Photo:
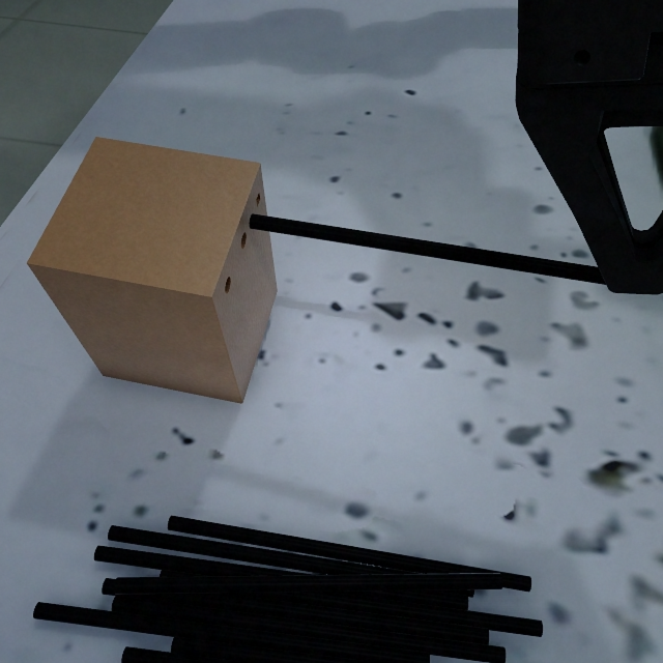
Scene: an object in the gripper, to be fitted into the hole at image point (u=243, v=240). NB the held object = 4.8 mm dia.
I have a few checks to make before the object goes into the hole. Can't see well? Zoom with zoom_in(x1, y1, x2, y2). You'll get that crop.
zoom_in(210, 150, 350, 290)
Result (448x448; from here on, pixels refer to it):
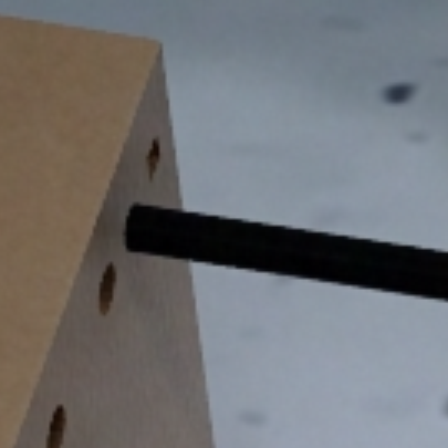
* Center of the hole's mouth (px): [107, 289]
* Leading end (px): [132, 227]
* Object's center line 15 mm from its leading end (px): [277, 250]
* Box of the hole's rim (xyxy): [98, 262, 114, 316]
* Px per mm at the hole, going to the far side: 2.6
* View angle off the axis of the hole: 75.1°
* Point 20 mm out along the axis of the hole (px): [299, 322]
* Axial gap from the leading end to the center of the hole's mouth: 2.1 mm
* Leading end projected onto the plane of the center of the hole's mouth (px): [111, 224]

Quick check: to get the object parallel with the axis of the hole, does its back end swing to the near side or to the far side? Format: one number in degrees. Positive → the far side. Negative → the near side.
3.3

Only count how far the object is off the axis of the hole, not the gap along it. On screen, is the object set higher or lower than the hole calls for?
higher

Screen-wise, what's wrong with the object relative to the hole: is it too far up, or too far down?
It's too far up on the screen.
